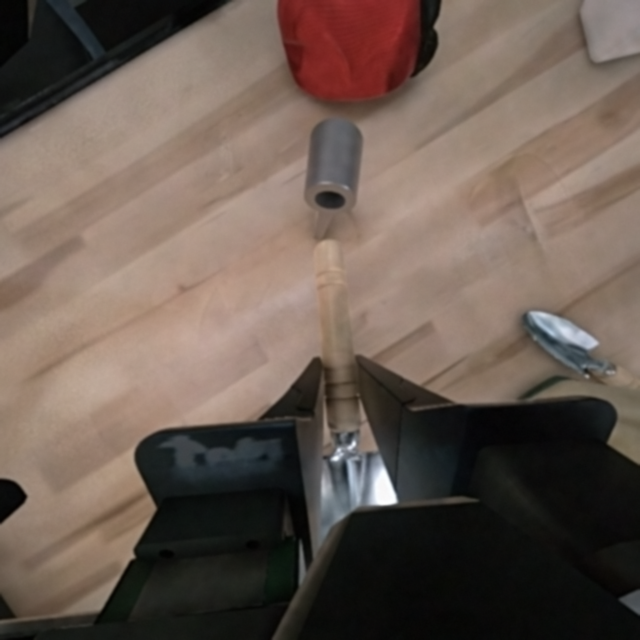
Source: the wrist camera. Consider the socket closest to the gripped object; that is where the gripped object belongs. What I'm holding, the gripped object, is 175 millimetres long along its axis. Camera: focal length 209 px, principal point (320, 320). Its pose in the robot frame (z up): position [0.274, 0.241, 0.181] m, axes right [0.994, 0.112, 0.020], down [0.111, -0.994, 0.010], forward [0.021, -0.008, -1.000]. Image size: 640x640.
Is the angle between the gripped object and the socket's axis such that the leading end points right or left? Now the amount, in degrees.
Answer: 10° left
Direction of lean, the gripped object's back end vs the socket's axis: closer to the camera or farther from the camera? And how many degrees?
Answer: 12° closer
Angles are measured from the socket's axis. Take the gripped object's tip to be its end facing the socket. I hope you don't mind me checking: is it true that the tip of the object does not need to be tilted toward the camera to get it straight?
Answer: No
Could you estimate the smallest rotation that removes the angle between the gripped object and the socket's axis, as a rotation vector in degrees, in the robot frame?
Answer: [12, 0, -10]
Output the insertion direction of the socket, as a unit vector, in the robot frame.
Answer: [0.00, 1.00, 0.00]
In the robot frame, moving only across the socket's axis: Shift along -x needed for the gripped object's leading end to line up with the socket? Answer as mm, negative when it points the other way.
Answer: 1.8
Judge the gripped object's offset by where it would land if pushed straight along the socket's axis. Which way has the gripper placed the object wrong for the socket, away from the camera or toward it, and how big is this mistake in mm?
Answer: Away from the camera, 2.0 mm.
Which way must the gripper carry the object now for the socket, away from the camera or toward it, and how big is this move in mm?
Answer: Toward the camera, 2.0 mm.
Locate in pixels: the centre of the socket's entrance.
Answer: (330, 200)
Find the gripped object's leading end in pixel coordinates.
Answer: (328, 244)
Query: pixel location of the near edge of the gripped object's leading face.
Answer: (328, 237)
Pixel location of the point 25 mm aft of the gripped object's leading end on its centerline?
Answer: (331, 286)
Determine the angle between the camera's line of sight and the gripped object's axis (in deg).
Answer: 59
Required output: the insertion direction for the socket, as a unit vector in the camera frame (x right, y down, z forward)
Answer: [0.11, -0.99, -0.01]
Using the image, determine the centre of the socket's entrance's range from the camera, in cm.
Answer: 13.6 cm
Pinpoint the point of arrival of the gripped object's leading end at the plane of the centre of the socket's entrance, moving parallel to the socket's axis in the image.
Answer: (332, 203)
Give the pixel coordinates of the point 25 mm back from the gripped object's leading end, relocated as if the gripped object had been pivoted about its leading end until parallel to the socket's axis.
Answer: (323, 288)
